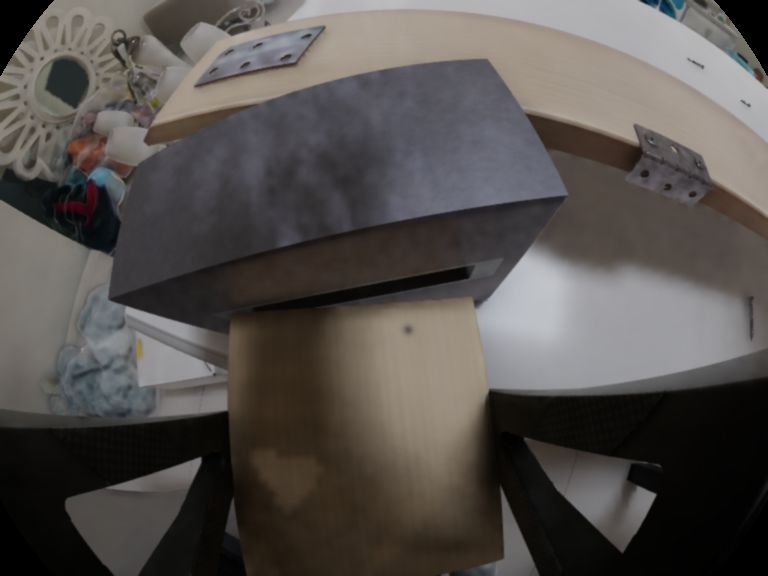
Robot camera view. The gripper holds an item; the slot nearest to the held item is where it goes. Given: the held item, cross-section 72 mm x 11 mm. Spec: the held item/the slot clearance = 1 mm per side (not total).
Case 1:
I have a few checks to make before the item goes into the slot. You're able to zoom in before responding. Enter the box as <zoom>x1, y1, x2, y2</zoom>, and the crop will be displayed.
<zoom>180, 126, 630, 576</zoom>
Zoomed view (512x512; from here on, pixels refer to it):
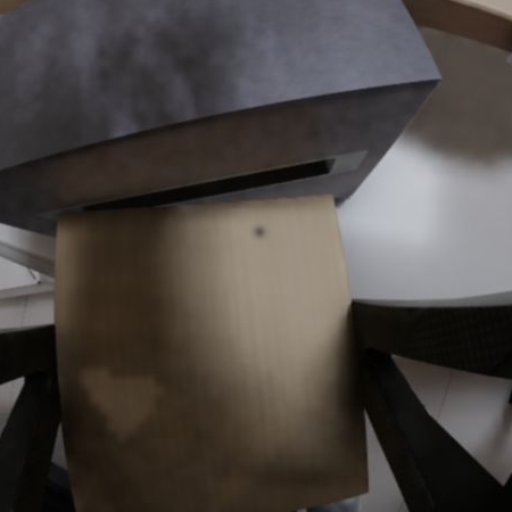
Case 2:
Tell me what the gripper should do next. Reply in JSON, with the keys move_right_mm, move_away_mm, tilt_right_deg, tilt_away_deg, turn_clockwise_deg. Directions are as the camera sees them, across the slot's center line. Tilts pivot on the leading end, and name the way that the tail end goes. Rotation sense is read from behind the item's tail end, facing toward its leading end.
{"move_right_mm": 0.4, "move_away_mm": -0.8, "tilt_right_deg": 4, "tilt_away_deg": 6, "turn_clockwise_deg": -11}
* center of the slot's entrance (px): [193, 192]
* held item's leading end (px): [194, 210]
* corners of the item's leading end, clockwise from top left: [57, 211], [333, 192], [321, 207], [72, 224]
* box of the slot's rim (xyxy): [60, 157, 336, 219]
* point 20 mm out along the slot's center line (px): [204, 268]
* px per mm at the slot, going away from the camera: 1.1
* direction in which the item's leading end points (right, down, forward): [-0.09, -0.91, 0.40]
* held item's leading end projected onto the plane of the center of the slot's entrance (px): [192, 193]
